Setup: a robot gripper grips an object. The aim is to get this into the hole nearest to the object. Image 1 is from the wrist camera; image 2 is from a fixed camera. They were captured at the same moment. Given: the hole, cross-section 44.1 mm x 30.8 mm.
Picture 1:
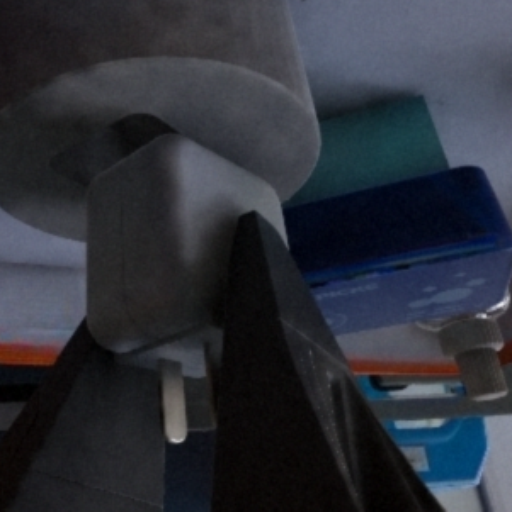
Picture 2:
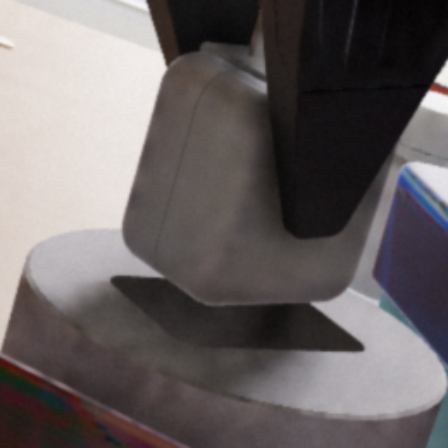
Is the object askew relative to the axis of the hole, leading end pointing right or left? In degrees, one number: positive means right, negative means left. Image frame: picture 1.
1
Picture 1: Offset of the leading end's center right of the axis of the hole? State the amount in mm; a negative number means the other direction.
7.7
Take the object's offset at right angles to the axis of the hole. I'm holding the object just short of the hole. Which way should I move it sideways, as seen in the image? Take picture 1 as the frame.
Left.
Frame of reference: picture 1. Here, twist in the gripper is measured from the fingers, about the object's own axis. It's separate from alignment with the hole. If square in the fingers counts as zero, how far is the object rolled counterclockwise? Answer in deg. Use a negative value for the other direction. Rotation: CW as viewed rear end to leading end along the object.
8
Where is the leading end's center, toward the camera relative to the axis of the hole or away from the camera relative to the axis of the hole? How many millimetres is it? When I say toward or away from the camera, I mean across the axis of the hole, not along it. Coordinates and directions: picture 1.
Toward, 2.8 mm
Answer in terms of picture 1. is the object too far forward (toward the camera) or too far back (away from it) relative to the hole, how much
too far forward, 2.8 mm
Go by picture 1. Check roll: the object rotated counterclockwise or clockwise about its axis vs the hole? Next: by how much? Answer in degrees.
Counterclockwise, 7°
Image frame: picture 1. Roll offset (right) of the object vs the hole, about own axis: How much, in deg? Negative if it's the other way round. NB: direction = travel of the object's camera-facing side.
-7
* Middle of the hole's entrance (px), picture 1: (151, 174)
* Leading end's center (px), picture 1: (184, 177)
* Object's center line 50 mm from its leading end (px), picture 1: (204, 391)
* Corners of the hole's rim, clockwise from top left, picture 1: (40, 163), (142, 106), (252, 184), (158, 224)
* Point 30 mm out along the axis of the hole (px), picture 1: (161, 289)
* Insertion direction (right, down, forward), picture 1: [-0.09, -0.86, 0.51]
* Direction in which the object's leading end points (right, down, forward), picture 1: [-0.08, -0.85, 0.51]
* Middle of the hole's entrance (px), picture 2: (238, 313)
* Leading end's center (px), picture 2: (230, 280)
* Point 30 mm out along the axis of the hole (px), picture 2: (284, 165)
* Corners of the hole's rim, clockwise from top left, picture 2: (100, 274), (286, 285), (375, 353), (182, 346)
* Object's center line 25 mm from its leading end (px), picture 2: (267, 159)
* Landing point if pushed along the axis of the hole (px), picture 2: (225, 296)
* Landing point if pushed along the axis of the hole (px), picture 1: (183, 165)
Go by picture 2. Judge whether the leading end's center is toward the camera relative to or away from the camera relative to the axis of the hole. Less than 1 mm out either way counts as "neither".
Away
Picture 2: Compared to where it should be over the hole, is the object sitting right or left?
left
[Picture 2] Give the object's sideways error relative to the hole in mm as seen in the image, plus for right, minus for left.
-3.3 mm
